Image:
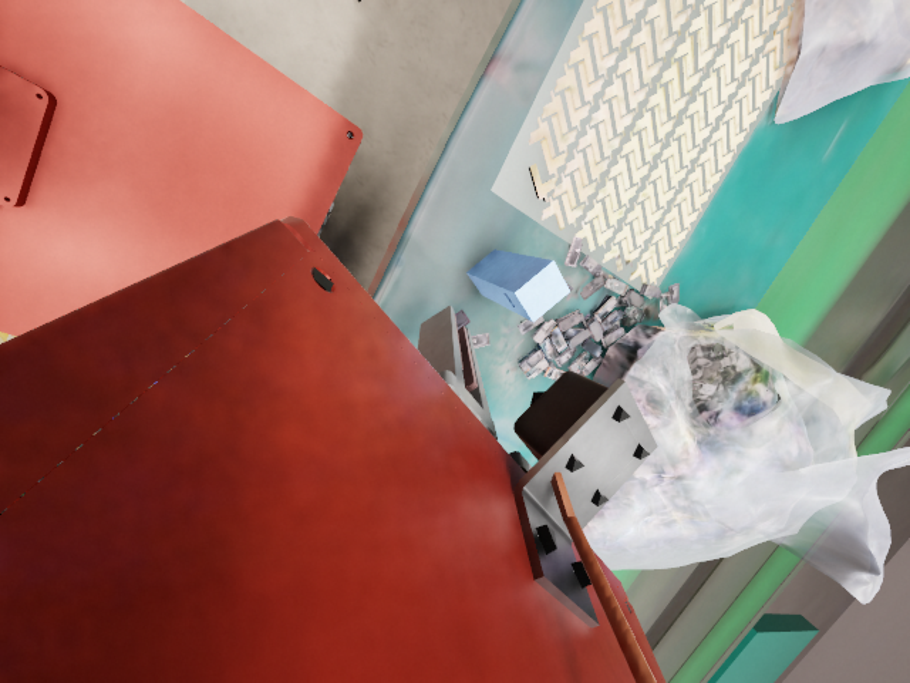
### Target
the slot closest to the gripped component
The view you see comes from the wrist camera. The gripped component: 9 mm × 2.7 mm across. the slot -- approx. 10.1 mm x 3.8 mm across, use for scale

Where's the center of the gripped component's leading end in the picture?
[466, 315]
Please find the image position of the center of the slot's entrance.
[509, 299]
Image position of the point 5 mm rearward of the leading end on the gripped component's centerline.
[459, 321]
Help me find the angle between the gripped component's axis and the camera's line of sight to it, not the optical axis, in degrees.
85
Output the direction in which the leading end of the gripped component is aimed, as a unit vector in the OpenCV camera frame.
[0.78, -0.62, 0.00]
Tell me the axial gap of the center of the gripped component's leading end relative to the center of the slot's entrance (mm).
23.9
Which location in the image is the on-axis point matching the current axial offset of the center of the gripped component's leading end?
[476, 327]
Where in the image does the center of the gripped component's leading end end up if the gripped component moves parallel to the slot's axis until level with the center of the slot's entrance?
[499, 288]
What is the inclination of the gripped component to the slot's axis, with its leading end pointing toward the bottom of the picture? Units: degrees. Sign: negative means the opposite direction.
1
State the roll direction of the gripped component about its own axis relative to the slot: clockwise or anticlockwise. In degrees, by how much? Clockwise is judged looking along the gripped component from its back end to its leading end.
Can't tell exactly from this view: probably between 27° clockwise and 14° anticlockwise. A closer look or another angle would help.
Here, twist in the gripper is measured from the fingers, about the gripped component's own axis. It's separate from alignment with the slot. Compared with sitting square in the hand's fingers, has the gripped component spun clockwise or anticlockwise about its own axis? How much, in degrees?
Hard to tell from this view: probably between 27° clockwise and 15° anticlockwise. I'd look again from closer, or from another side.
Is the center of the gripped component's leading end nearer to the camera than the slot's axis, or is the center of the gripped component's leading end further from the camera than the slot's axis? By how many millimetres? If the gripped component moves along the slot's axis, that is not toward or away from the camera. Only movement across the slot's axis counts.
Hard to tell from this view: probably between 5.0 mm nearer and 9.0 mm further. A closer look or another angle would help.
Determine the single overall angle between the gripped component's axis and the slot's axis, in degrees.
2
